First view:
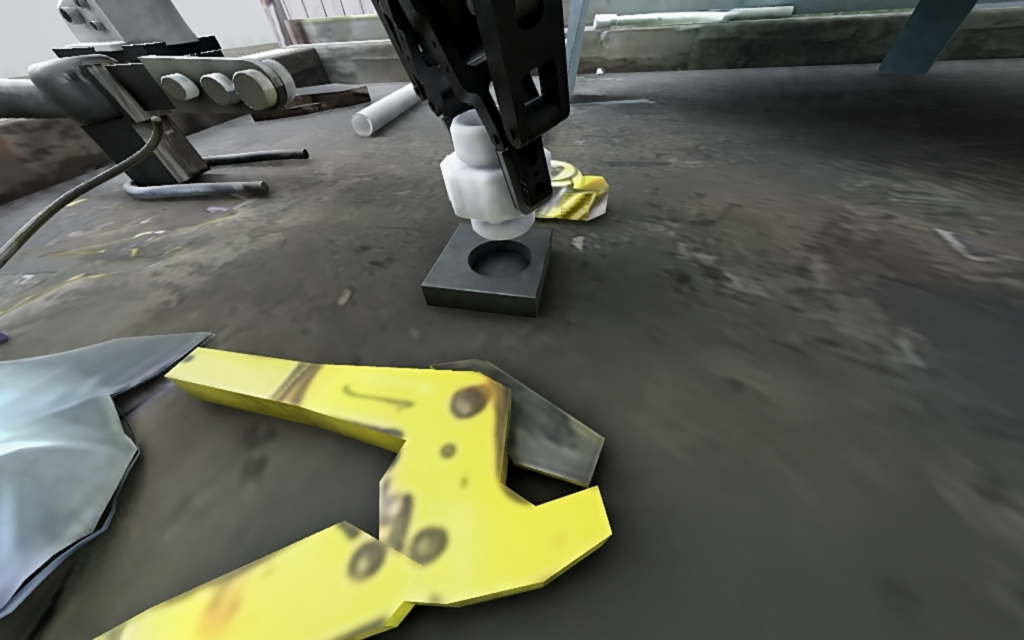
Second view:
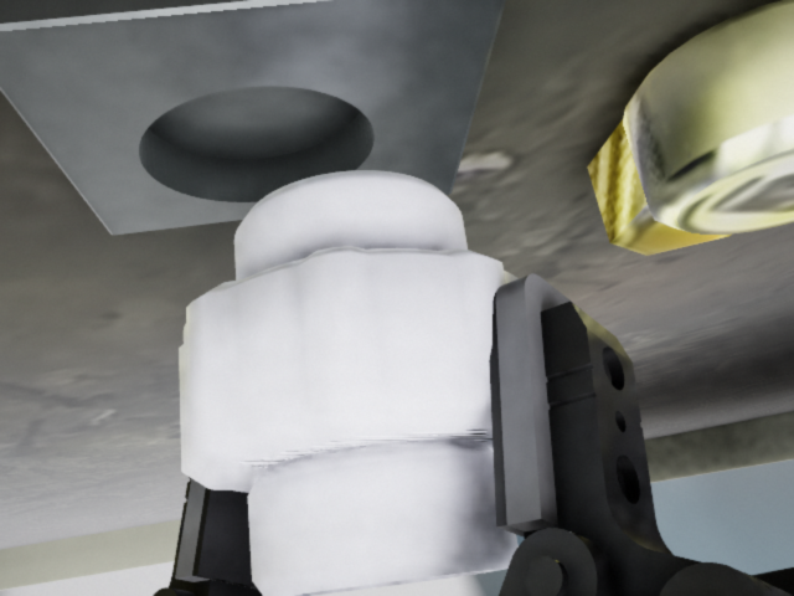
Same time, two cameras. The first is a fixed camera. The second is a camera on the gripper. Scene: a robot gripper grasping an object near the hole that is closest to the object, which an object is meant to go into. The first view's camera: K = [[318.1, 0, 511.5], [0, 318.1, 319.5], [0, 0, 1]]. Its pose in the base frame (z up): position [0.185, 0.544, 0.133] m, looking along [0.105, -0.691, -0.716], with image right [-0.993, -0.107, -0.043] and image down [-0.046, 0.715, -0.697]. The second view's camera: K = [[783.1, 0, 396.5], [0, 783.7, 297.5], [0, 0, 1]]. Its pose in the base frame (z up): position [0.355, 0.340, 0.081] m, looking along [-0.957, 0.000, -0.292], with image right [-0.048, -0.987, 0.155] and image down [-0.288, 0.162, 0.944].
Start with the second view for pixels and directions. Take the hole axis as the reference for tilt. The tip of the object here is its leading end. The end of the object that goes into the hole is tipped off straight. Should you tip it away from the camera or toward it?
toward

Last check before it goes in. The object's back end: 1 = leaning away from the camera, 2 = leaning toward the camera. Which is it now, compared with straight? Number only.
2

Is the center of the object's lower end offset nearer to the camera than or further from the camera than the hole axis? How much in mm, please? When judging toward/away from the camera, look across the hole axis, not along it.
0 mm

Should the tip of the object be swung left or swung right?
It should be swung left.

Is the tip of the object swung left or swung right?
It's swung right.
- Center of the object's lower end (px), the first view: (503, 224)
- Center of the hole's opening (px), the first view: (499, 257)
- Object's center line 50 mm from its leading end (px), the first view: (492, 145)
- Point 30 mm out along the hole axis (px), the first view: (496, 217)
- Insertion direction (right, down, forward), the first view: [0.04, 0.70, 0.72]
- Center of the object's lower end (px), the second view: (348, 223)
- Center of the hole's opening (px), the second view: (260, 151)
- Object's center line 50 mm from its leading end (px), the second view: (378, 489)
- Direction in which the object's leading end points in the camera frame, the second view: [-0.12, -0.93, 0.35]
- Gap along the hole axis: 17 mm
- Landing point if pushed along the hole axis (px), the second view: (336, 144)
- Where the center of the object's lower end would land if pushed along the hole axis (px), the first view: (505, 245)

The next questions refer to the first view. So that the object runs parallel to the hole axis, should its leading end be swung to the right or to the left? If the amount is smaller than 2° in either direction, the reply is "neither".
Left

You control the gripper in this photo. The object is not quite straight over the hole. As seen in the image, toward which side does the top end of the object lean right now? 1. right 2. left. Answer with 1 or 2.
2

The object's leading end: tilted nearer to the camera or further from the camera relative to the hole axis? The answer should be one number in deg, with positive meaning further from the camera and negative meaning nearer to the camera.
1

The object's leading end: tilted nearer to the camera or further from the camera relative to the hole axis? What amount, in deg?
Further, 1°
